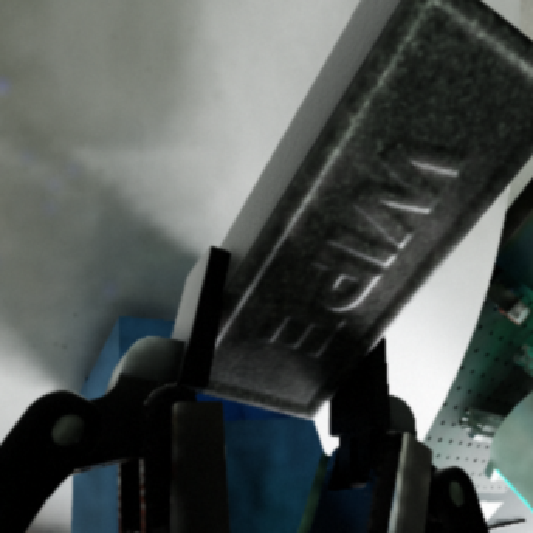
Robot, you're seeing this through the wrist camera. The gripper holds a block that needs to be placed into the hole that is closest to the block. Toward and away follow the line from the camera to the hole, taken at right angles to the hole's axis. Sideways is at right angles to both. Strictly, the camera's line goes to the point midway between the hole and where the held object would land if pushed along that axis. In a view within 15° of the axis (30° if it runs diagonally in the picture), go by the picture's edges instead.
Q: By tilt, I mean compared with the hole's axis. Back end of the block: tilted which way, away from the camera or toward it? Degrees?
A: Away from the camera, 3°
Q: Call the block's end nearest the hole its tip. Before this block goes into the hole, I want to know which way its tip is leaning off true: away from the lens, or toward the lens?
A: Toward the lens
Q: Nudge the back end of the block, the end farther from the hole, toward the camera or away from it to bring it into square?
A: Toward the camera
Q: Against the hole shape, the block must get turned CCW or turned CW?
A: CCW
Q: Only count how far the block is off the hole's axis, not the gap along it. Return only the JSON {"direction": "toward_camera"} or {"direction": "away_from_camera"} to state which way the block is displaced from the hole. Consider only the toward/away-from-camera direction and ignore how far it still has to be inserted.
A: {"direction": "toward_camera"}
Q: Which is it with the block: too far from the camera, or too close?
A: Too close to the camera, 11 mm.
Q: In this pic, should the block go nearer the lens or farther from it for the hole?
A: Farther
